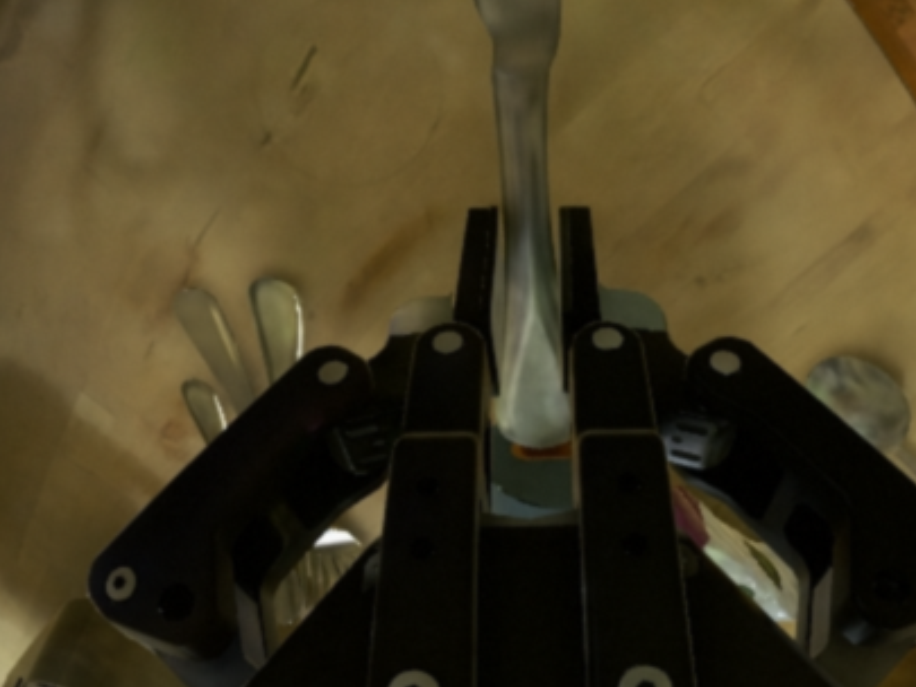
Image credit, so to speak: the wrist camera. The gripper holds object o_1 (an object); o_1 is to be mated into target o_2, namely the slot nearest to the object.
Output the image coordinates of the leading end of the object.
[542, 445]

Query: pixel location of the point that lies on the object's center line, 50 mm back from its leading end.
[533, 324]

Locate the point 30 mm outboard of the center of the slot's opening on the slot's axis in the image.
[562, 374]

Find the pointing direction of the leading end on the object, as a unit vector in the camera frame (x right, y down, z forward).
[0.01, 0.75, 0.67]

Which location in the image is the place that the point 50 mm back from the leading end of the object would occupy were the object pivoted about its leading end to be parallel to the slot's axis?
[535, 301]

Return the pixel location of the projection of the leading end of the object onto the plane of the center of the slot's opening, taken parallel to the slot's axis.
[544, 473]

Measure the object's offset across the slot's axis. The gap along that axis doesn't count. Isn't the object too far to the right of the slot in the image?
No

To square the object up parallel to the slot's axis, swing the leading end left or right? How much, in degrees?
Left, 1 degree

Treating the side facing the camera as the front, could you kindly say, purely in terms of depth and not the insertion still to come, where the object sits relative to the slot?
In front of it

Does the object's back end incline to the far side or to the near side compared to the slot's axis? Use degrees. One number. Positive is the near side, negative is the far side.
12
